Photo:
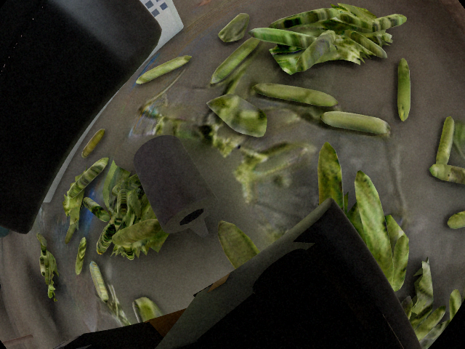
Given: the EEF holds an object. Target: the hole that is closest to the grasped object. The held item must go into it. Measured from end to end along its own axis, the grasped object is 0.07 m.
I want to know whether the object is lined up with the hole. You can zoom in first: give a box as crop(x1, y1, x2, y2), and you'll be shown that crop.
crop(130, 160, 240, 270)
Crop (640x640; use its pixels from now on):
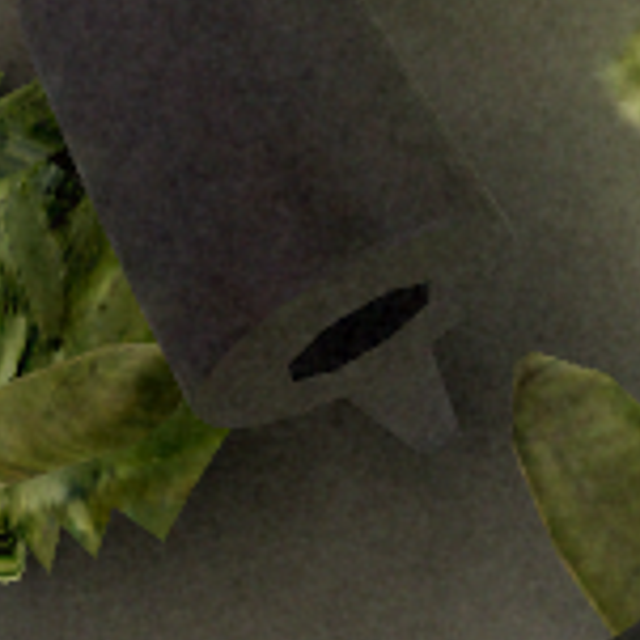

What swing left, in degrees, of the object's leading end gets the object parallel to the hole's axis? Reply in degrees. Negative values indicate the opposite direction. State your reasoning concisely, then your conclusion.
Leading end at x=523, y=358
10 mm back along its center line: x=595, y=463
If it were straight, that would be at x=593, y=464
The difference has a component of 2.8 px right
At about 12.95 px/mm, that's 2.8 / 12.95 = 0.2 mm
Its tail end leans asin(0.2 / 10) = 1° that way, so its leading end points left
Answer: -1

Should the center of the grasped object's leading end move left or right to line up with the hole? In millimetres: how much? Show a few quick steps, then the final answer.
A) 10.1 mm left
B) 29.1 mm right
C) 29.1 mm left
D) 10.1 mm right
Leading end at x=523, y=358, hole at x=360, y=333
Gap along the axis ≈ 9.6 mm
Pushed straight in, it lands at x=460, y=261
Its miss has a component of 123.3 px right
Scale that way ≈ 12.15 px/mm
Offset = 123.3 / 12.15 = 10.1 mm
Answer: A

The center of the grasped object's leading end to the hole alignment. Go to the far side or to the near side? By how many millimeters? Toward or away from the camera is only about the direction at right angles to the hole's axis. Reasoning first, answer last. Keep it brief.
Leading end at x=523, y=358, hole at x=360, y=333
Gap along the axis ≈ 9.6 mm
Pushed straight in, it lands at x=460, y=261
Its miss has a component of 9.5 px to the near side
Scale that way ≈ 3.69 px/mm
Offset = 9.5 / 3.69 = 2.6 mm
Answer: 2.6 mm to the far side

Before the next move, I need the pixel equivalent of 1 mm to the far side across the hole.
3.7

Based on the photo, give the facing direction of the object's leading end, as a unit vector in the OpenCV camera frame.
[-0.57, -0.75, 0.34]
